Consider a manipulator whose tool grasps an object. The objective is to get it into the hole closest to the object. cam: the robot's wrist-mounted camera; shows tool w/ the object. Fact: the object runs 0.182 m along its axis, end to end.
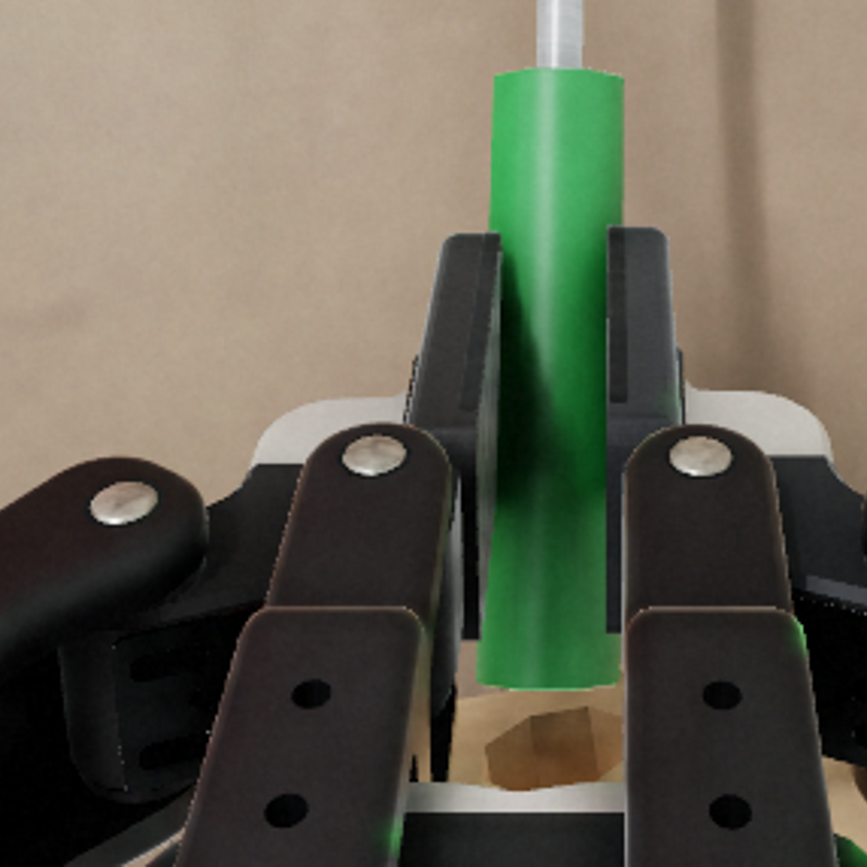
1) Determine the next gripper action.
Swing the object's back end 11° to the left and 18° toward the viewer, pivoting on its leading end. Shift the object 4.0 mm away from the viewer. Then slide it straight in.
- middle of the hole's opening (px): (557, 749)
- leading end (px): (548, 680)
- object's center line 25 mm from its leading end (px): (552, 415)
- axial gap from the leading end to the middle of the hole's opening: 9.0 mm
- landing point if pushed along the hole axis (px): (562, 769)
